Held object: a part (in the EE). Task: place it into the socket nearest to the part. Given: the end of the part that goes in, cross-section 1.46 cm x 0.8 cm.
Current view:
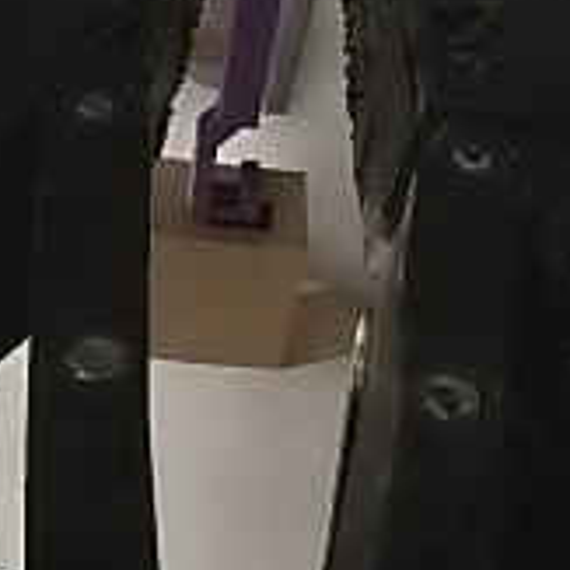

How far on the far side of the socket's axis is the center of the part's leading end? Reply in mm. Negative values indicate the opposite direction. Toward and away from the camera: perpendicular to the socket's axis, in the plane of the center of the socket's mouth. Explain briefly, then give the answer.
Leading end at (221, 206), socket at (240, 213)
Gap along the axis ≈ 14.0 mm
Pushed straight in, it lands at (215, 244)
Its miss has a component of 33.8 px toward the camera
Scale that way ≈ 3.2 px/mm
Offset = 33.8 / 3.2 = 10.6 mm
So: -10.6
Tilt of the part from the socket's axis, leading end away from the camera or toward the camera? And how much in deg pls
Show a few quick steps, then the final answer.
If it were straight, the part would be seen about 41° from end-on
It's seen about 39° from end-on
Its rear end leans 41 - 39 = 2° toward the camera, so its leading end points away from the camera
So: Away, 2 degrees
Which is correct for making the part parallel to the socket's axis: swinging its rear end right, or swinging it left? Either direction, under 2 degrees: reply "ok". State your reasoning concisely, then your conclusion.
Leading end at (221, 206)
50 mm back along its center line: (248, 44)
If it were straight, that would be at (246, 39)
The difference has a component of 2.7 px right
At about 5.26 px/mm, that's 2.7 / 5.26 = 0.5 mm
Its rear end leans asin(0.5 / 50) = 1° that way, so its leading end points left
So: ok
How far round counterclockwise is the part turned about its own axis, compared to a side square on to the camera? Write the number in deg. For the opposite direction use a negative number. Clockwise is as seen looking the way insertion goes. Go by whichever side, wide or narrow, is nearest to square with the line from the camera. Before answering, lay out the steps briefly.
Across its leading end, its midline runs from (188, 204) to (254, 208)
Square to the camera, that would run from (188, 200) to (254, 211)
So it's rolled about 9° counterclockwise
So: 9
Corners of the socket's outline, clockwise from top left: (208, 196), (274, 202), (274, 231), (206, 225)
